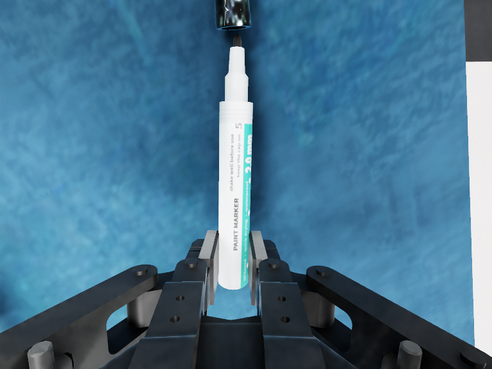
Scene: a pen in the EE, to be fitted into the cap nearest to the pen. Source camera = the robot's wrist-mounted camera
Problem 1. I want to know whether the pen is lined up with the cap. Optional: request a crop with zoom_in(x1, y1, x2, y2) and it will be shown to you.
zoom_in(190, 10, 290, 110)
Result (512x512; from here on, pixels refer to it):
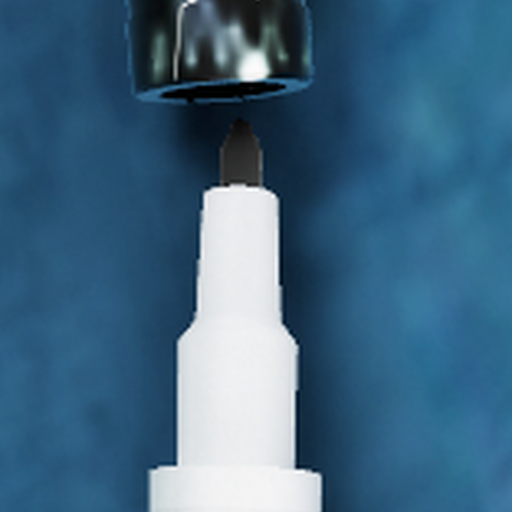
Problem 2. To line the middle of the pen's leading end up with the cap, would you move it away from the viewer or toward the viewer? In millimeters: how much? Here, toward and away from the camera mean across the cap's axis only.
Unclear from this view: somewhere between 4 mm toward and 7 mm away. A closer look or another angle would help.
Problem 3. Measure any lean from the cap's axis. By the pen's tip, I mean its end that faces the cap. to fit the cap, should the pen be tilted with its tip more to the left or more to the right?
left
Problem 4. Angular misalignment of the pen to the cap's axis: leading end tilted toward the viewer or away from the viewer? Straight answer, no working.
away
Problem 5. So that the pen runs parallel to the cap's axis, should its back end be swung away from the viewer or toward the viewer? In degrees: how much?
13° away
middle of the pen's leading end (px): (241, 121)
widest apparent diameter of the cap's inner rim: 127 px
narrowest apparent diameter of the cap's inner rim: 16 px
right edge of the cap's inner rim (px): (286, 86)
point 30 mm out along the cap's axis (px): (248, 436)
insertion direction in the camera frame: [-0.07, -0.92, -0.40]
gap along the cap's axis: 2 mm
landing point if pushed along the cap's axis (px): (239, 92)
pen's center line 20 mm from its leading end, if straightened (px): (258, 352)
